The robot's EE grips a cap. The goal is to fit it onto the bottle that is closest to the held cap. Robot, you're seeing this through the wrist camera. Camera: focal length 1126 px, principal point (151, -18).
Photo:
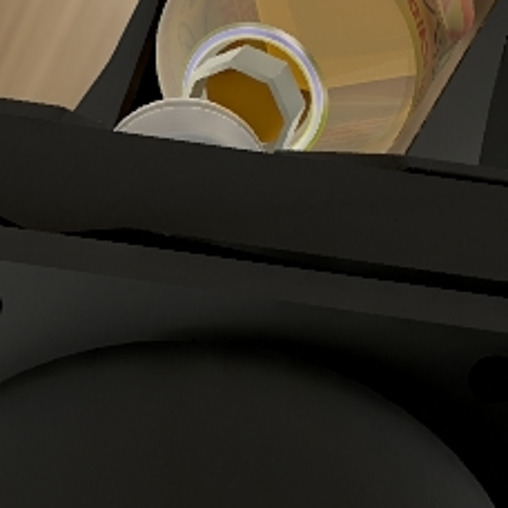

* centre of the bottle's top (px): (232, 118)
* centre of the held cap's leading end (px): (183, 180)
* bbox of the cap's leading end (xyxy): [96, 97, 270, 260]
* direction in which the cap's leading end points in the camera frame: [0.03, -0.21, 0.98]
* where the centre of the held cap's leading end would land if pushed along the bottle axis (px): (233, 122)
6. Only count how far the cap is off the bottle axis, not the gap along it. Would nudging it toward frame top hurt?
No
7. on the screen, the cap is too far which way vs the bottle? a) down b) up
a
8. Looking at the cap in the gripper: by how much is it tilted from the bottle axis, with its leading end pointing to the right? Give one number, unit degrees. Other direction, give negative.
-18
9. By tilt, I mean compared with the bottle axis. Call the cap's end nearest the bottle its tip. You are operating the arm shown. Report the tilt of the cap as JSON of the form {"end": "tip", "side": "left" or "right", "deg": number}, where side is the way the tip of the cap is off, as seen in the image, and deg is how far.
{"end": "tip", "side": "left", "deg": 18}
